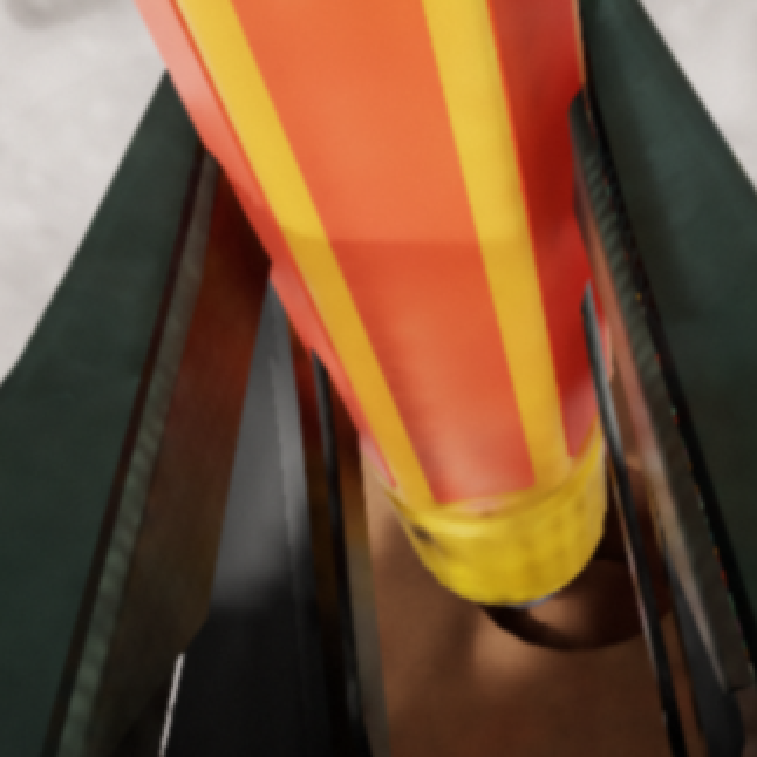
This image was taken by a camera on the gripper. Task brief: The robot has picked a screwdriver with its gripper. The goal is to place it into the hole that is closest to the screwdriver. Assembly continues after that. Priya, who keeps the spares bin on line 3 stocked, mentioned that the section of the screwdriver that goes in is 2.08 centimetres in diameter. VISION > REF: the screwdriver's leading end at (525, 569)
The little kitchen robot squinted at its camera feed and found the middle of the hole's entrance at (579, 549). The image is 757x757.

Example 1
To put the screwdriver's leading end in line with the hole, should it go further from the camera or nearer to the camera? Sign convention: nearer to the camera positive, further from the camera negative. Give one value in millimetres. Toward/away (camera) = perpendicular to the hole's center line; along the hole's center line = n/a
-2
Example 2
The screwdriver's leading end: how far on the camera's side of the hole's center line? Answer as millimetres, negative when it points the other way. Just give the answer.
2
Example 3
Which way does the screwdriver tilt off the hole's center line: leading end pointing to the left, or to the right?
right
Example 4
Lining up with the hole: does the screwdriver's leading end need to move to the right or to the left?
right
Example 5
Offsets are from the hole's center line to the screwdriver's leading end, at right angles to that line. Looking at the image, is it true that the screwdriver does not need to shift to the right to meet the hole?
No
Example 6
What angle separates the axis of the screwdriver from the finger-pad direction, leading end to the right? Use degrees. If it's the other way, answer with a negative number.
-1
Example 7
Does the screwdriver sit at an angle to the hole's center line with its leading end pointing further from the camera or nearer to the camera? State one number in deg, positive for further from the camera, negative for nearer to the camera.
10
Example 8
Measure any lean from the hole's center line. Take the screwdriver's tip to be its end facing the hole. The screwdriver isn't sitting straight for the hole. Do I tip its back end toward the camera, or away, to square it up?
Away
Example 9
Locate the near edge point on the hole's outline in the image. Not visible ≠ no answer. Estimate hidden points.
(594, 650)
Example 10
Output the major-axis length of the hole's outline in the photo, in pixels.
229
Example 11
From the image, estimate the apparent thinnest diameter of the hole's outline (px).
190
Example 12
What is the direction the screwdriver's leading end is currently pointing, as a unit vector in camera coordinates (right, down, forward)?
[0.07, 0.44, 0.89]
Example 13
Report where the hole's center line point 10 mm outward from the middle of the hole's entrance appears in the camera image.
(574, 498)
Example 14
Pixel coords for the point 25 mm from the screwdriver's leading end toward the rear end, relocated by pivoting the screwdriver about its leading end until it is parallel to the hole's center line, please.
(502, 427)
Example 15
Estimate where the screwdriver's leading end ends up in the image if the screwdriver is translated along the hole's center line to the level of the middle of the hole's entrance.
(526, 574)
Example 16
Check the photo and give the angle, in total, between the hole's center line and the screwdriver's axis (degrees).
10
